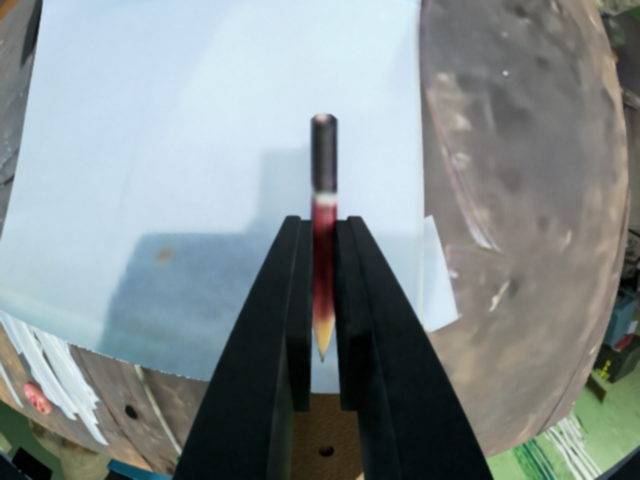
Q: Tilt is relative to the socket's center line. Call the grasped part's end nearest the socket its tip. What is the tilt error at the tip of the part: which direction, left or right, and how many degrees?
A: Left, 5°
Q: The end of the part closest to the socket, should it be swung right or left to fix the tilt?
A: It should be swung right.
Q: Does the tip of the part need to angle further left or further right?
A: Further right
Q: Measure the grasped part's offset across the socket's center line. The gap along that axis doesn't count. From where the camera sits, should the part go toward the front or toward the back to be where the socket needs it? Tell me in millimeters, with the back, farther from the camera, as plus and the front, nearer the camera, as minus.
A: +2.1 mm
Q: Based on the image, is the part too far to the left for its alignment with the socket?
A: No
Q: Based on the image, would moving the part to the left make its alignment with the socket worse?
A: No
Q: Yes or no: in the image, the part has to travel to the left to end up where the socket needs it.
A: Yes
